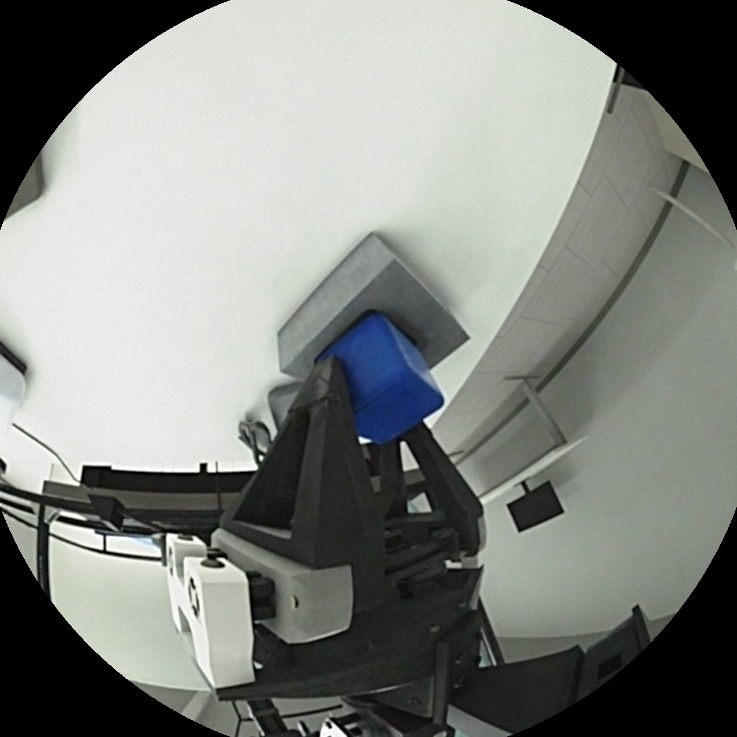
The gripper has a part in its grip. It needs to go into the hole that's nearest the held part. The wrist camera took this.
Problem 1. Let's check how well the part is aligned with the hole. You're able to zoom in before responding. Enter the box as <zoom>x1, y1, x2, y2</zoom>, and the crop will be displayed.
<zoom>250, 250, 470, 470</zoom>
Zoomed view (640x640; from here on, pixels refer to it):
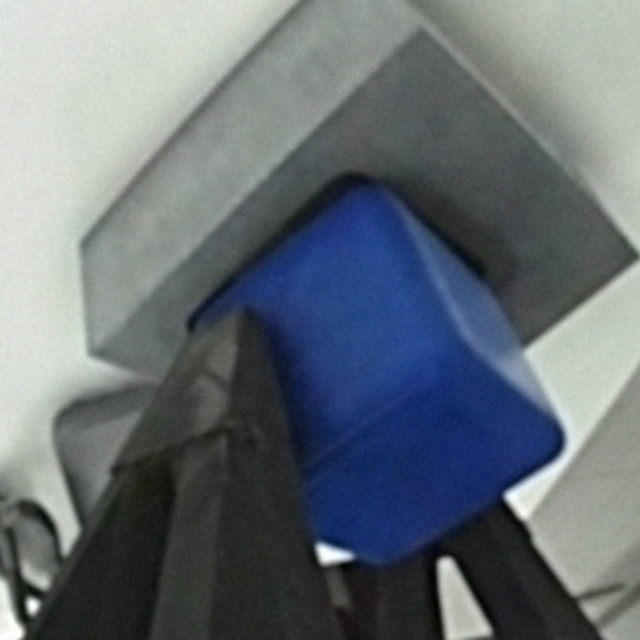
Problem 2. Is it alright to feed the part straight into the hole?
Not yet. Roll the part 5.9° counterclockwise, as seen from its tail end. Then guide it straight in.
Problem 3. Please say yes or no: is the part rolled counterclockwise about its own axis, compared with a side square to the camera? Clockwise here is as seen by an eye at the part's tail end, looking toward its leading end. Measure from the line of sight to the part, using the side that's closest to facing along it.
Yes
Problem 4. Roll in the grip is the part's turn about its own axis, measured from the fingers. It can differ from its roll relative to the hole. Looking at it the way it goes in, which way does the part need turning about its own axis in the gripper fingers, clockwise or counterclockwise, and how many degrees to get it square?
6.3° counterclockwise
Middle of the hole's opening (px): (342, 298)
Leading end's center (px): (342, 300)
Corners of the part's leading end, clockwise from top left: (186, 317), (365, 171), (483, 286), (325, 399)
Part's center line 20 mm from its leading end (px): (377, 388)
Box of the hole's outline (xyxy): [175, 162, 495, 398]
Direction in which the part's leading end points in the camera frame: [-0.27, -0.73, 0.63]
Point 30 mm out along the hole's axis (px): (397, 436)
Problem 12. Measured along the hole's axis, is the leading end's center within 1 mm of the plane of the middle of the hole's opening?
Yes
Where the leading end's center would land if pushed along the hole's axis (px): (341, 297)
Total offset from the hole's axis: 0 mm
